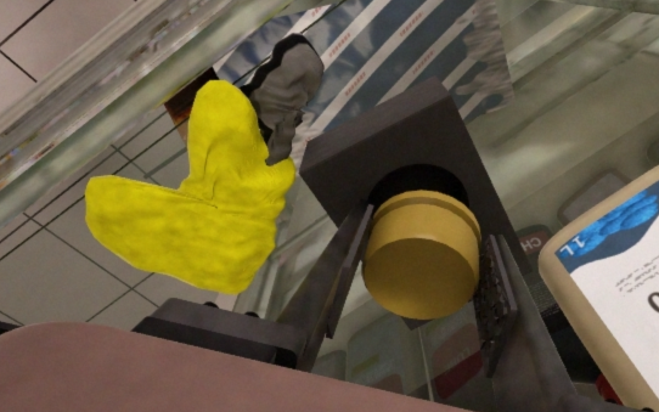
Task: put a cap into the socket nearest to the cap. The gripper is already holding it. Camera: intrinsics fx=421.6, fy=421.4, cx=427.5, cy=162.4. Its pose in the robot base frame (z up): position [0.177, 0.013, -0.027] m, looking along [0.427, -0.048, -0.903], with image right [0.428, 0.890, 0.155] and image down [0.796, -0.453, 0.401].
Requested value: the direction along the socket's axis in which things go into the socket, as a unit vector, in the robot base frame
[0.00, 0.00, -1.00]
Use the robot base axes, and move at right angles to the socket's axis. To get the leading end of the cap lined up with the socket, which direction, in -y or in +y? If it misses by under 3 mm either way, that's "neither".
neither
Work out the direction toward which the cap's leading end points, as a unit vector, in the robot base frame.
[0.01, 0.25, -0.97]
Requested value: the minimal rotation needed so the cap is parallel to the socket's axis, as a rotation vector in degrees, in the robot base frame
[-14, 1, 0]
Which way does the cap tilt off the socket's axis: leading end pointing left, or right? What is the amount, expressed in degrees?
14° right
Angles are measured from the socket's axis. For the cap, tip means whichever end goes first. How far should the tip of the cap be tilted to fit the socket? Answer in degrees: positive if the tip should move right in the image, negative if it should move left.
-14°
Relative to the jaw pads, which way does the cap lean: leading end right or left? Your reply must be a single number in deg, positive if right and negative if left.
0
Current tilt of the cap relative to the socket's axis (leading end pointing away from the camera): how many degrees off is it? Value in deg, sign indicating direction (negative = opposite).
-3
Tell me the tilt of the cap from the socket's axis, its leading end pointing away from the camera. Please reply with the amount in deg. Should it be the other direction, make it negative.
-3
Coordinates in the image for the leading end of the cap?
[424, 236]
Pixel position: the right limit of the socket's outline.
[468, 197]
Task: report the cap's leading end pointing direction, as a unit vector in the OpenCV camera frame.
[0.08, -0.49, 0.87]
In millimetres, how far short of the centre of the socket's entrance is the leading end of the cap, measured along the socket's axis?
20.0 mm
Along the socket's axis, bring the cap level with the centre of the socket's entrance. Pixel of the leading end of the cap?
[418, 212]
